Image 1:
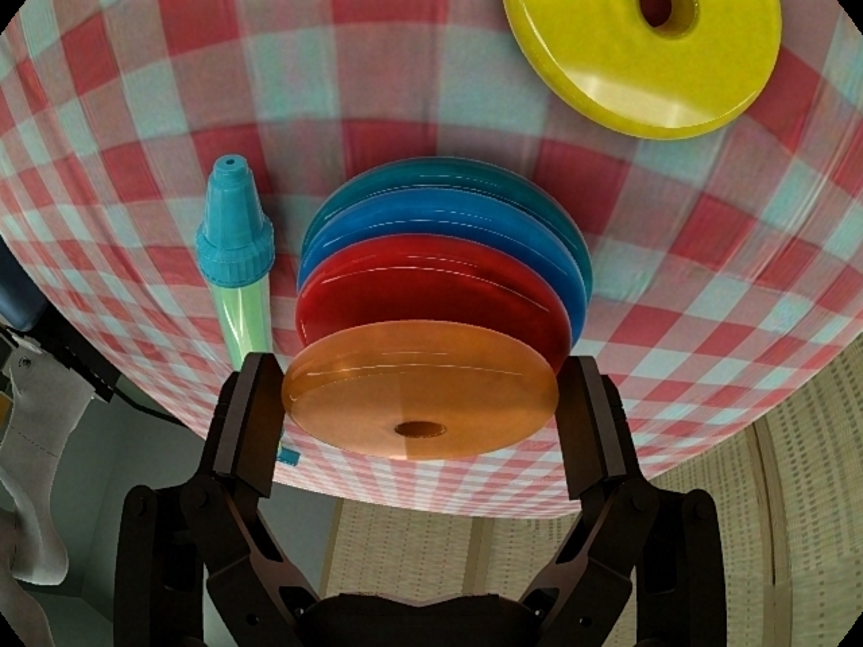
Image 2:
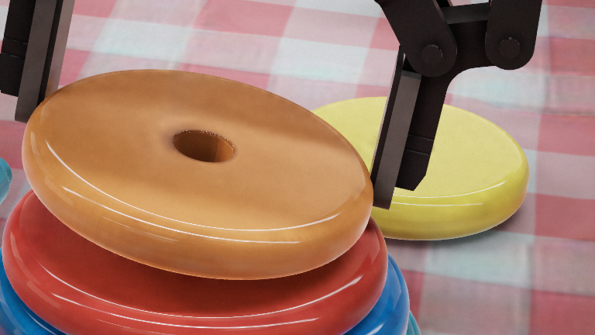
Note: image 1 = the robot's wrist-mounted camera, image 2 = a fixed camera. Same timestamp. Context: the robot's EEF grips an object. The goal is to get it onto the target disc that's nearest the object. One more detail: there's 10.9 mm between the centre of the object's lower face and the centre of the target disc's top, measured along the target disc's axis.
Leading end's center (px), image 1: (420, 393)
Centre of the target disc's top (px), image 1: (427, 364)
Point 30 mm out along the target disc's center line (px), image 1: (415, 447)
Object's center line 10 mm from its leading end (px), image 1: (419, 421)
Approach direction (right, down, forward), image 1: [0.12, -0.79, 0.60]
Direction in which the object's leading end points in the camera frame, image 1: [-0.01, -0.81, 0.59]
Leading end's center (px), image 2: (194, 190)
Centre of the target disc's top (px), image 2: (197, 227)
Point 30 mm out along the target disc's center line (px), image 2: (204, 120)
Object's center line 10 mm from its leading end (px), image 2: (201, 156)
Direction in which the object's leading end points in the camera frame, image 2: [-0.20, 0.86, 0.47]
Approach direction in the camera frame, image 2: [-0.08, 0.89, 0.46]
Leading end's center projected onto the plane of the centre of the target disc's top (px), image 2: (192, 228)
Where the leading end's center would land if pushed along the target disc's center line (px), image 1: (424, 365)

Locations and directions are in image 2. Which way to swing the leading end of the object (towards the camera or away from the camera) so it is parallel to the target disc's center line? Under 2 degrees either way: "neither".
neither

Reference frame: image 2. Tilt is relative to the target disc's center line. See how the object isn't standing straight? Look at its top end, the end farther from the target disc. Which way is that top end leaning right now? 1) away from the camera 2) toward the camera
2

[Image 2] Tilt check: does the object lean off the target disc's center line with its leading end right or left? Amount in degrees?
Left, 7 degrees

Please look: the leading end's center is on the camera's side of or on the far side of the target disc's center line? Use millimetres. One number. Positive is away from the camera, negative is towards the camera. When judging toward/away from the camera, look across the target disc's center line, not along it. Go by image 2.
-1.0

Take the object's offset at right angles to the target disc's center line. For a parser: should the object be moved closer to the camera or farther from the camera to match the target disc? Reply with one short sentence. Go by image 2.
It should be moved farther from the camera.

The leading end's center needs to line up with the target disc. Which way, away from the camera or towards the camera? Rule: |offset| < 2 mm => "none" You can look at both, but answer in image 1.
none

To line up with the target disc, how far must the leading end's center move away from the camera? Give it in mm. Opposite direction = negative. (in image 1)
-1.2

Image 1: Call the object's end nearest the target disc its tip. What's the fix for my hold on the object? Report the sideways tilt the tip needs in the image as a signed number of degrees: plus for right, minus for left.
8°

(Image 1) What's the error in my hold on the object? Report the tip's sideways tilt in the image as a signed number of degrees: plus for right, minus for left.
-8°
